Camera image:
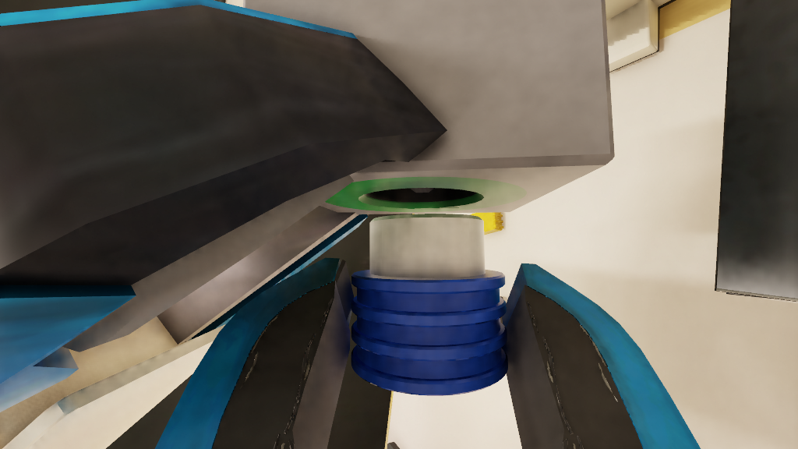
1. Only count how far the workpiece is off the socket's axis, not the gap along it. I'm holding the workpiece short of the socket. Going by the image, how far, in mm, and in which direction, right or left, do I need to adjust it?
1.7 mm, left
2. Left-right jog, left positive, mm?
1.7 mm
